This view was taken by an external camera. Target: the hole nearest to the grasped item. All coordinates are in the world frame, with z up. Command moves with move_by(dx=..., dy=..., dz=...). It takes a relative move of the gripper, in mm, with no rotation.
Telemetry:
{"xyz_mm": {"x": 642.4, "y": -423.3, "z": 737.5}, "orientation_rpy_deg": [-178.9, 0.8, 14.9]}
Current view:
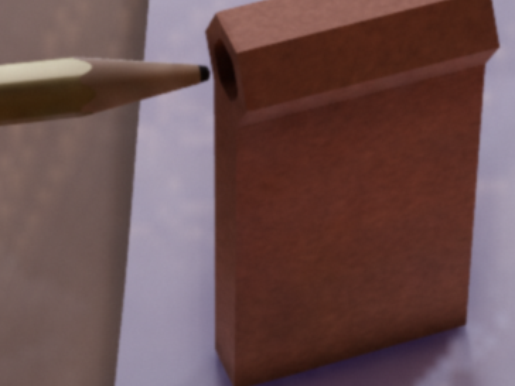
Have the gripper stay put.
move_by(dx=0.0, dy=0.0, dz=0.0)
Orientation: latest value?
[-178.9, 0.8, 14.9]
